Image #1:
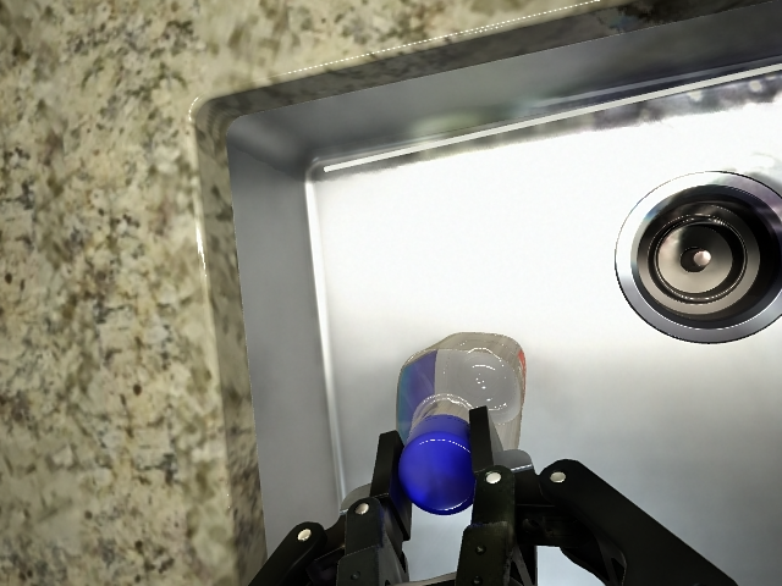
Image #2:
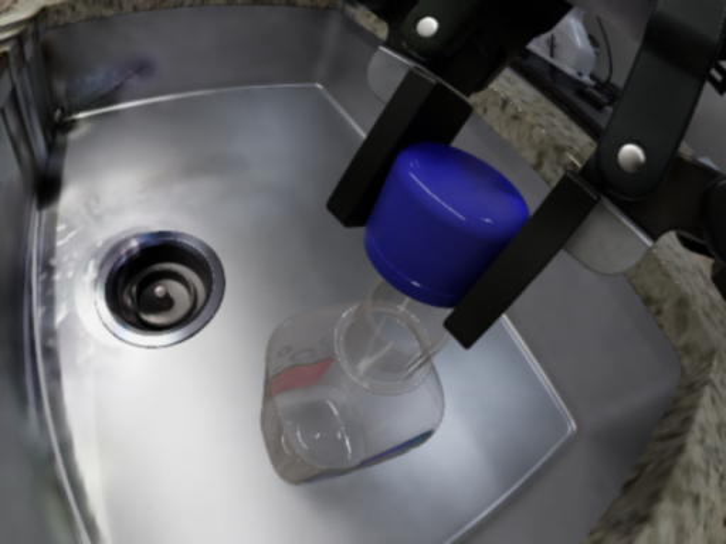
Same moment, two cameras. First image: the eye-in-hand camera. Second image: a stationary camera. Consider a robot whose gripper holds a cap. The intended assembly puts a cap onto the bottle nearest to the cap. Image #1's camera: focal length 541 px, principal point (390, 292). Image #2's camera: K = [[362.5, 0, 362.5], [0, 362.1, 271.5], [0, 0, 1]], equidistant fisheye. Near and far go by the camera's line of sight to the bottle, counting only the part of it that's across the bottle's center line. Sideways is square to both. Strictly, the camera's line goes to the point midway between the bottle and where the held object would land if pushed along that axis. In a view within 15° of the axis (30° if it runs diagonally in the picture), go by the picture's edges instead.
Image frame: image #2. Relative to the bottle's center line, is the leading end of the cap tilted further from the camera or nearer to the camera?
nearer

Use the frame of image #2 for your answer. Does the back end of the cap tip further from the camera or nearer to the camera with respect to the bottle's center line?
further

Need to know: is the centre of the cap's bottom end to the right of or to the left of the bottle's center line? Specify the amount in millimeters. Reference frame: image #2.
4.6 mm left

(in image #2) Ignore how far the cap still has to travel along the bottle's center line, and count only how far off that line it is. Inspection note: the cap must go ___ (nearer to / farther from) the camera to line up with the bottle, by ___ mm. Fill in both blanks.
Nearer to, 3.3 mm

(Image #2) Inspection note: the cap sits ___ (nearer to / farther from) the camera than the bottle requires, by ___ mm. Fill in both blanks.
Farther from, 3.3 mm
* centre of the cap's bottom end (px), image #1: (445, 453)
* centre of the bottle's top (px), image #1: (438, 440)
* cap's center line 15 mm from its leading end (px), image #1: (441, 468)
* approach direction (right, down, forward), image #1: [0.26, -0.01, 0.97]
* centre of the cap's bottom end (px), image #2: (427, 254)
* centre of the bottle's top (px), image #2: (411, 310)
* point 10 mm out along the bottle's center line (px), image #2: (426, 289)
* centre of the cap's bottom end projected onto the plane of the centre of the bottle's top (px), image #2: (402, 292)
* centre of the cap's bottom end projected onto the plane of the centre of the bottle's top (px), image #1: (451, 441)
